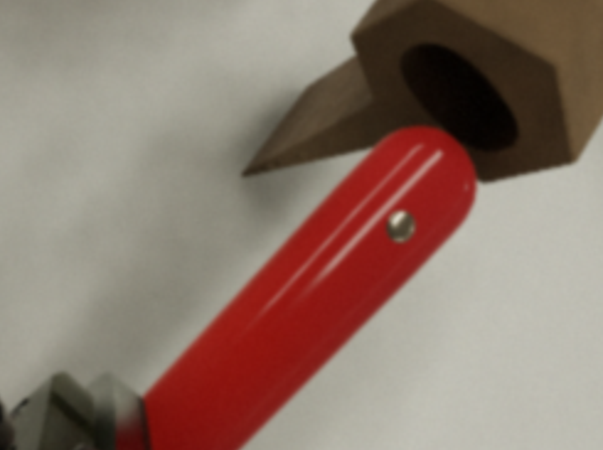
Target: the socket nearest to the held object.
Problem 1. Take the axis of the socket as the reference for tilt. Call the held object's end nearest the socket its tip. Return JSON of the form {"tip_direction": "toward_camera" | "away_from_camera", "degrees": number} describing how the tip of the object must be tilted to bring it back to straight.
{"tip_direction": "away_from_camera", "degrees": 9}
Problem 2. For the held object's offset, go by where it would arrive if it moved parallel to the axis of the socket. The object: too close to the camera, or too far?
Too far
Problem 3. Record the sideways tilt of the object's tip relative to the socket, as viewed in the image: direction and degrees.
Right, 10°
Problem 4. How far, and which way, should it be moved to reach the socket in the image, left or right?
4 mm left
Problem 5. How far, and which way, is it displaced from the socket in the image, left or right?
4 mm right
